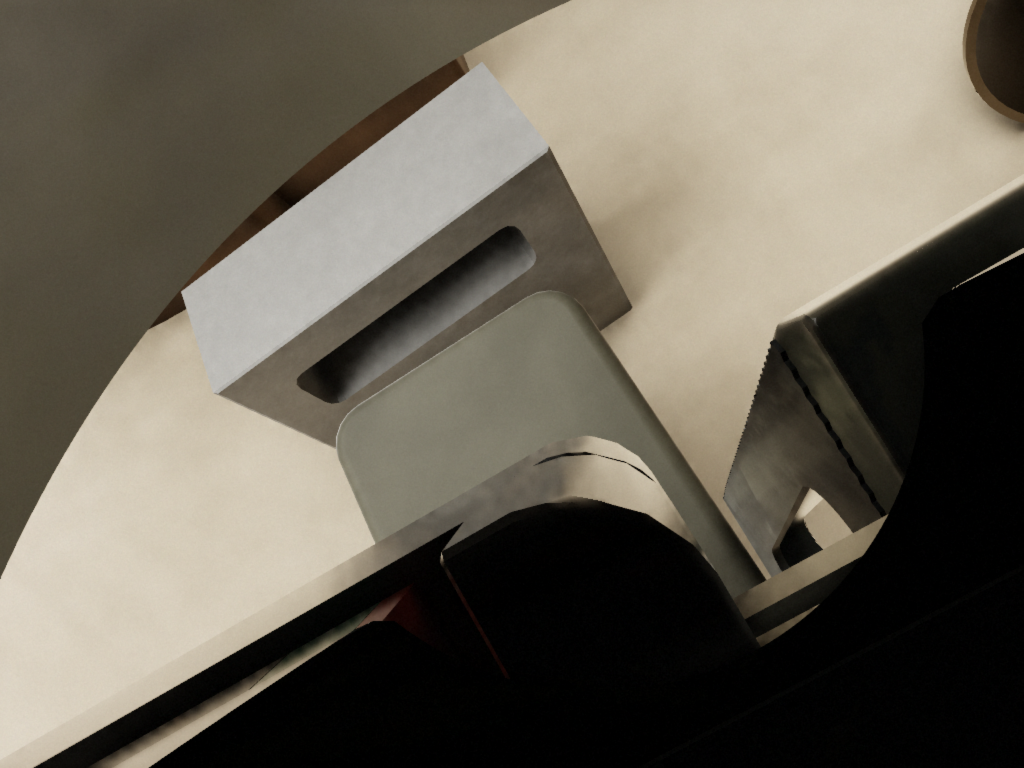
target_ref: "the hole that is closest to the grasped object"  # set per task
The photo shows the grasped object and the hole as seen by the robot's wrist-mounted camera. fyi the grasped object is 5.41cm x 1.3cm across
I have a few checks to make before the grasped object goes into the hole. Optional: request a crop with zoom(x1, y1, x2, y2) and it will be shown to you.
zoom(150, 60, 610, 520)
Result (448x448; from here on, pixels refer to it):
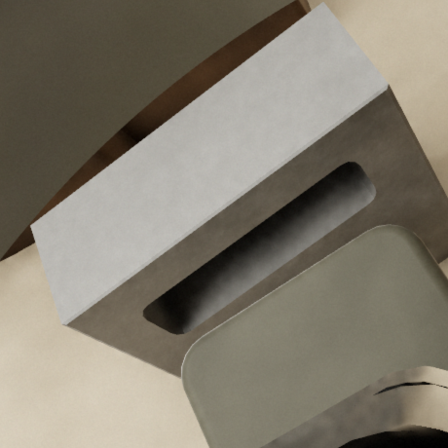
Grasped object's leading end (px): (291, 291)
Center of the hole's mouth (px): (261, 253)
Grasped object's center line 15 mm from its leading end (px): (324, 352)
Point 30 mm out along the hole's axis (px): (317, 359)
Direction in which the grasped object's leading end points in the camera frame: [-0.46, -0.79, 0.41]
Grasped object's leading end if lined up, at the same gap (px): (292, 312)
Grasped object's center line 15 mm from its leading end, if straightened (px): (322, 349)
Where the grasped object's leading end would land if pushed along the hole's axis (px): (258, 231)
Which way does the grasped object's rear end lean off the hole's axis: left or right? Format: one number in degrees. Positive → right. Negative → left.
+0.1
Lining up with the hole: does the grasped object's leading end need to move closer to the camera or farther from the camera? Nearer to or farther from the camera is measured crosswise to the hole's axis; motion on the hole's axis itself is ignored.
Farther
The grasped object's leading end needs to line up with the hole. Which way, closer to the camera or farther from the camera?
Farther
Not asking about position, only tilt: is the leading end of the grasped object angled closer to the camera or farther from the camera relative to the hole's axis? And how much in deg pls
5.4° closer
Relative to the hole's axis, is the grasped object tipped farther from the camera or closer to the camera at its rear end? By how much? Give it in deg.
5.4° farther
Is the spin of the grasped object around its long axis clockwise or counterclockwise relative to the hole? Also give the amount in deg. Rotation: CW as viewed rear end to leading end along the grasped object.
3.5° clockwise
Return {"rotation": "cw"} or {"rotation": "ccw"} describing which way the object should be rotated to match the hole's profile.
{"rotation": "ccw"}
